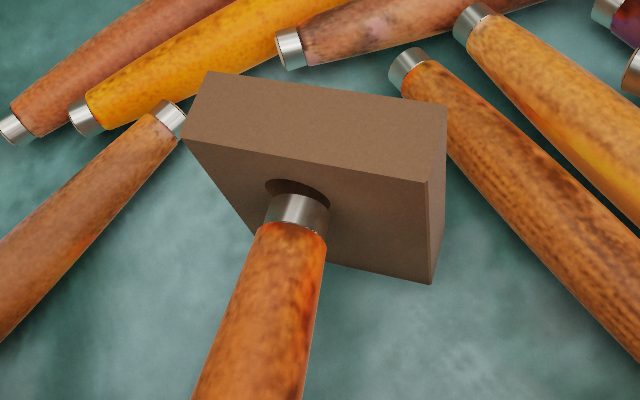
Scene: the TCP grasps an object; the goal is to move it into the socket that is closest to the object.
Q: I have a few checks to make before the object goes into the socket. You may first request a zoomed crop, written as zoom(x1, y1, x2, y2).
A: zoom(120, 60, 460, 400)
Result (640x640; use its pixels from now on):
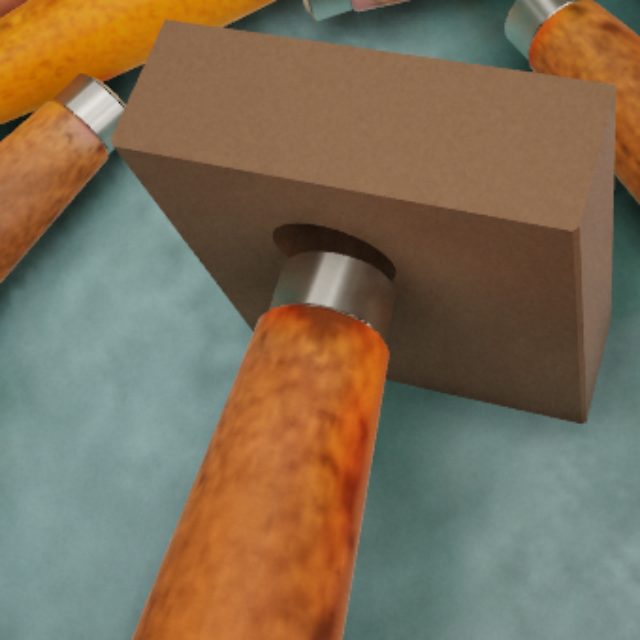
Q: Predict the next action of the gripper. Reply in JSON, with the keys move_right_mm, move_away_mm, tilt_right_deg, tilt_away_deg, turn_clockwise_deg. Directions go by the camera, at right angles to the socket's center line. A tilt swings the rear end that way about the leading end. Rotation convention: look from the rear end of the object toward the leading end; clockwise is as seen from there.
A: {"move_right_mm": -2.0, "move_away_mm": 0.6, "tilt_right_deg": -3, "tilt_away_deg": 8, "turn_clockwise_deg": 0}
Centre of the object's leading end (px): (341, 274)
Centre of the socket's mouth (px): (334, 255)
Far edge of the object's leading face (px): (332, 299)
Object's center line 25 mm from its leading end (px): (298, 427)
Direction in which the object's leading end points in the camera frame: [0.22, -0.84, 0.50]
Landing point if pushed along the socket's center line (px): (347, 258)
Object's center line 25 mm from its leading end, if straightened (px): (287, 431)
